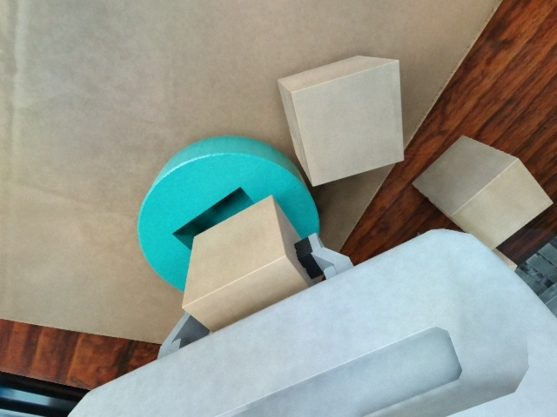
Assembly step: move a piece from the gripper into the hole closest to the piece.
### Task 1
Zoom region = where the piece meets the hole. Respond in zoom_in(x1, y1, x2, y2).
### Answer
zoom_in(120, 80, 400, 360)
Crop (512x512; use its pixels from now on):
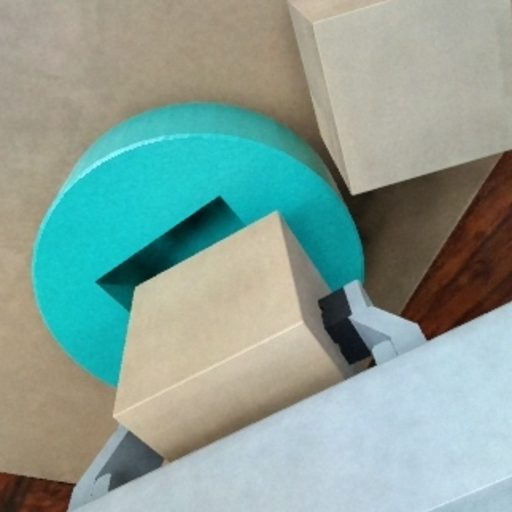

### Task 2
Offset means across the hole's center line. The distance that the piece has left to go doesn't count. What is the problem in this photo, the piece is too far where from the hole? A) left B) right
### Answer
B

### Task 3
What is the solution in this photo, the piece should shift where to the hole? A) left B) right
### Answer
A

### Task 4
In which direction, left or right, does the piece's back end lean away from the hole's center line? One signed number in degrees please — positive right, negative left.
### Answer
1

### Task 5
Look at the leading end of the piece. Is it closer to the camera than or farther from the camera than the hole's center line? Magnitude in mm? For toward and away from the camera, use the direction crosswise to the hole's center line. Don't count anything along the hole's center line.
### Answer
Closer, 4.8 mm

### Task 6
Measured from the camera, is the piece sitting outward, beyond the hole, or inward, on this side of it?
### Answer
Inward

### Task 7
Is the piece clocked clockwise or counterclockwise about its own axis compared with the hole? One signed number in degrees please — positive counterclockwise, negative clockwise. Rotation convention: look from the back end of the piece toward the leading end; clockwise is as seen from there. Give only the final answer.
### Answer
-5

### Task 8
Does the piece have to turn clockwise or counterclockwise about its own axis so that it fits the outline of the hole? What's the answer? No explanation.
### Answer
Counterclockwise

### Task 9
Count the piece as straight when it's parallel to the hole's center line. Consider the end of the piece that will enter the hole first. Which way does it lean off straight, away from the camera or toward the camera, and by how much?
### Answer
Toward the camera, 3°

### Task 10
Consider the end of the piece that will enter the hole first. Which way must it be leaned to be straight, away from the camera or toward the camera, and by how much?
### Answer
Away from the camera, 3°

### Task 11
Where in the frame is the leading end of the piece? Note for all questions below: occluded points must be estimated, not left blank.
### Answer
(246, 300)

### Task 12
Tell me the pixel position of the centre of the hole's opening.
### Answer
(205, 289)

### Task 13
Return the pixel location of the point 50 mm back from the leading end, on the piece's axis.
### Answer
(257, 404)

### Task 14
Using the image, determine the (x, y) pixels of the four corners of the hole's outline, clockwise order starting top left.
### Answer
(94, 281), (219, 194), (308, 297), (193, 369)

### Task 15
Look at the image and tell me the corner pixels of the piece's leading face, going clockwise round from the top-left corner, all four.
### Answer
(134, 286), (277, 209), (346, 313), (220, 376)

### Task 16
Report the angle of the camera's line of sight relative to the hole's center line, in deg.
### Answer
35°

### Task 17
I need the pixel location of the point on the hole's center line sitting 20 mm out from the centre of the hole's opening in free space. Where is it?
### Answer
(204, 320)

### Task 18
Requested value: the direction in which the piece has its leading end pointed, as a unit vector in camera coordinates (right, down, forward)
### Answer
[-0.14, -0.54, 0.83]

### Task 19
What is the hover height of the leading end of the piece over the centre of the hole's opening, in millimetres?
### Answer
15.0 mm

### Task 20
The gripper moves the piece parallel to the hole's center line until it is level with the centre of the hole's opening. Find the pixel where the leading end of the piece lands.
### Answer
(244, 278)
